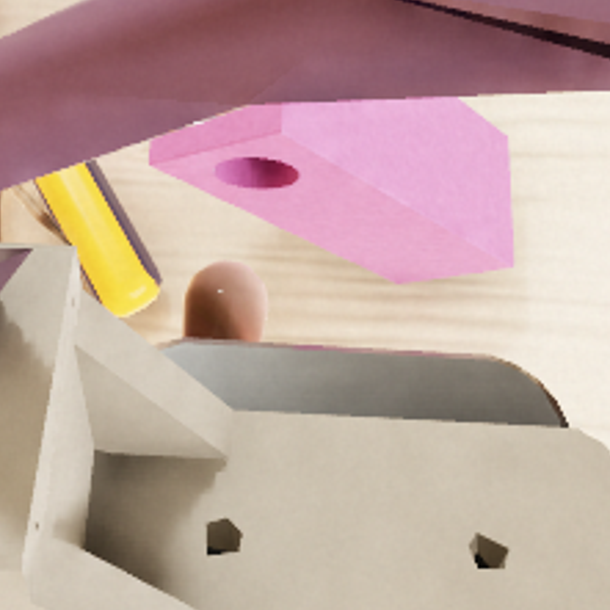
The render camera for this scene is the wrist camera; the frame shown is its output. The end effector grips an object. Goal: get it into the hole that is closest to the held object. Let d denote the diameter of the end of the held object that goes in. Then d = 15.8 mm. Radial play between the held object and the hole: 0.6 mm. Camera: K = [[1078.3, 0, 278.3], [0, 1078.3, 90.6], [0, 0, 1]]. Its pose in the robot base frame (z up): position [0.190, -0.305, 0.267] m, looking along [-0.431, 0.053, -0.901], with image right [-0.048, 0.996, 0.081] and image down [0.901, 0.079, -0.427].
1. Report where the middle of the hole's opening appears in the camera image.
(256, 173)

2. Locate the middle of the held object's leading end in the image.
(228, 263)

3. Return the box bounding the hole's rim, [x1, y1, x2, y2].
[213, 157, 299, 189]

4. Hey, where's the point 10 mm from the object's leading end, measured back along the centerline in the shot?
(225, 314)

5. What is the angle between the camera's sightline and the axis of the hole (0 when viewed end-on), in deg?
69

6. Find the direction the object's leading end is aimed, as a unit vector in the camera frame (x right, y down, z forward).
[0.03, -0.84, 0.54]

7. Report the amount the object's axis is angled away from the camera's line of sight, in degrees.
67

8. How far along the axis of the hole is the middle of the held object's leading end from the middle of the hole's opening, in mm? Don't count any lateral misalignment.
18 mm

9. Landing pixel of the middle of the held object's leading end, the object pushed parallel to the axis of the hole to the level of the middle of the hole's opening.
(234, 172)

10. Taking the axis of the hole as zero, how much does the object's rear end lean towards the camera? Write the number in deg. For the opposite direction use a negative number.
+7

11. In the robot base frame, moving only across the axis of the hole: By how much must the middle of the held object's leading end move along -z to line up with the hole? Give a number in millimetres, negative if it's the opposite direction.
0

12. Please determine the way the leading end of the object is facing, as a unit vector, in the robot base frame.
[-0.99, -0.01, -0.12]

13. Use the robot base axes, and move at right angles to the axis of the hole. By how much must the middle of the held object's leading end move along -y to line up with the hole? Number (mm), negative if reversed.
-4

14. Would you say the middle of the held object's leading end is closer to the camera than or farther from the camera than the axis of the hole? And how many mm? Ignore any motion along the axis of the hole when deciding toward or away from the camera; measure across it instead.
0 mm

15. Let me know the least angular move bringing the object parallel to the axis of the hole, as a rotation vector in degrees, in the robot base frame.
[0, 7, -1]

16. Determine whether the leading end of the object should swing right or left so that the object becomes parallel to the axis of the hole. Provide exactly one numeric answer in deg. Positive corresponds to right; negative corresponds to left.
+1
